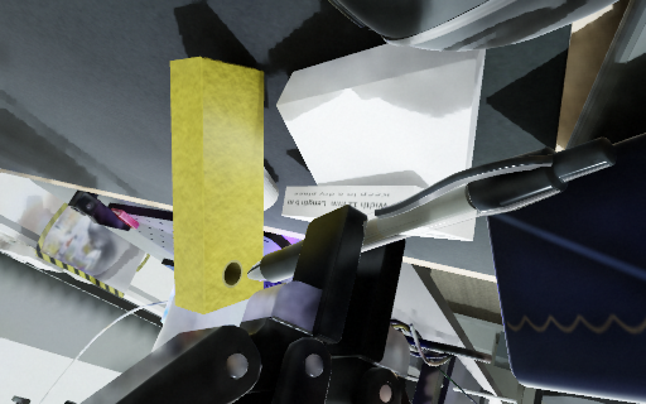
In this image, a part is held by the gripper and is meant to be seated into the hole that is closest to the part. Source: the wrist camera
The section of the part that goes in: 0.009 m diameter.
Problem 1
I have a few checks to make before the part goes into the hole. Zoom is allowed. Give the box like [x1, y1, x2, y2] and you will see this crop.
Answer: [190, 230, 320, 360]
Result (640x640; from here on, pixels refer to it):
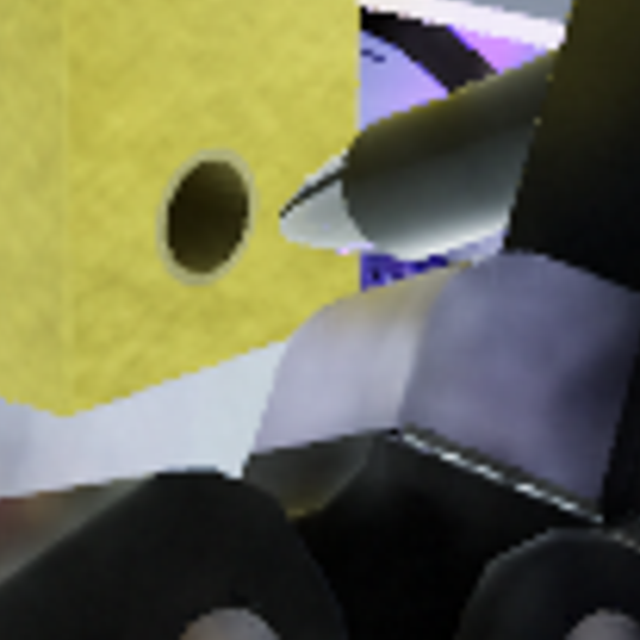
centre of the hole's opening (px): [208, 216]
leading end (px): [298, 221]
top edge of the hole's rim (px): [222, 159]
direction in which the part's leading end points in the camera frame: [-0.58, 0.28, 0.77]
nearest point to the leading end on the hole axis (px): [265, 230]
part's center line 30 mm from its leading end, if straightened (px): [585, 286]
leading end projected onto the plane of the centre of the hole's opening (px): [241, 208]

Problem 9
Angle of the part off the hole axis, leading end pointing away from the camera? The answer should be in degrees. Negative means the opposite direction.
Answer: +23

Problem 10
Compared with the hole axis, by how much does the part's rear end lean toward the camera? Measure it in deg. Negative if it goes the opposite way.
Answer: +23

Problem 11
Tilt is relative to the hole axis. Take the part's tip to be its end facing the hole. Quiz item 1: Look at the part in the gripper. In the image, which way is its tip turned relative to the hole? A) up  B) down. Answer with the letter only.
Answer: B

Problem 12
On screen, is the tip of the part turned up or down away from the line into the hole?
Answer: down

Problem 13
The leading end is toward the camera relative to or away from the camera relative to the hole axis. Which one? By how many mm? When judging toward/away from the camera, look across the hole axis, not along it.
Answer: away, 4 mm
